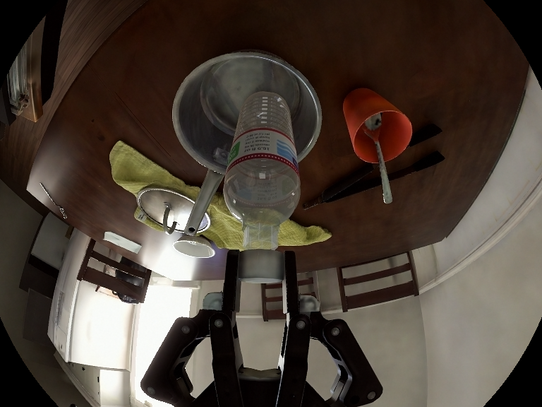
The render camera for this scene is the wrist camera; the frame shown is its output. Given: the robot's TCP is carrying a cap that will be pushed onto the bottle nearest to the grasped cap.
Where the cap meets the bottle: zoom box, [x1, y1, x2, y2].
[220, 200, 320, 300]
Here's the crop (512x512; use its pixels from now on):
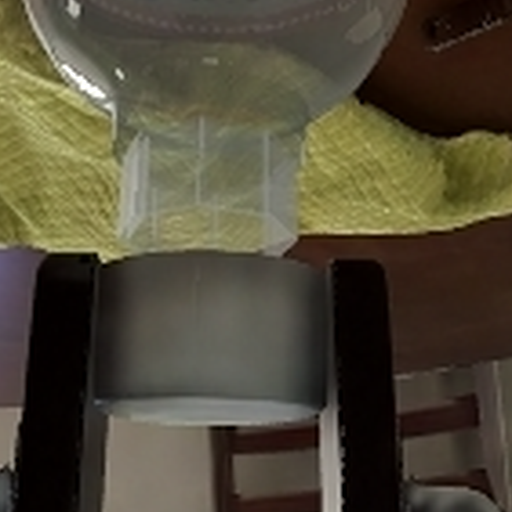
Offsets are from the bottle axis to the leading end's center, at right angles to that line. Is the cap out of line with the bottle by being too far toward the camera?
Yes
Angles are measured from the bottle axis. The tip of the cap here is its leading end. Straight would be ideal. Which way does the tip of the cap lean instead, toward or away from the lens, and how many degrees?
Toward the lens, 6.3°
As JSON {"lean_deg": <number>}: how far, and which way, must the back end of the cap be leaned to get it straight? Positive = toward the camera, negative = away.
{"lean_deg": 6.3}
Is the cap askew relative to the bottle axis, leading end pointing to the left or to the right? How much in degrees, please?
left, 0.5°
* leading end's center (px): (208, 282)
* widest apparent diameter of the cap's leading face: 240 px
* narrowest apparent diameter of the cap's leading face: 60 px
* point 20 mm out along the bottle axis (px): (203, 380)
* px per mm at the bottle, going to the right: 7.3
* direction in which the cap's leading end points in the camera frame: [0.00, -0.87, 0.49]
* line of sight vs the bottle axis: 66.8°
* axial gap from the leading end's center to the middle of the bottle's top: 10 mm
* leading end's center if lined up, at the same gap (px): (205, 306)
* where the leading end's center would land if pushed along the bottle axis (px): (209, 213)
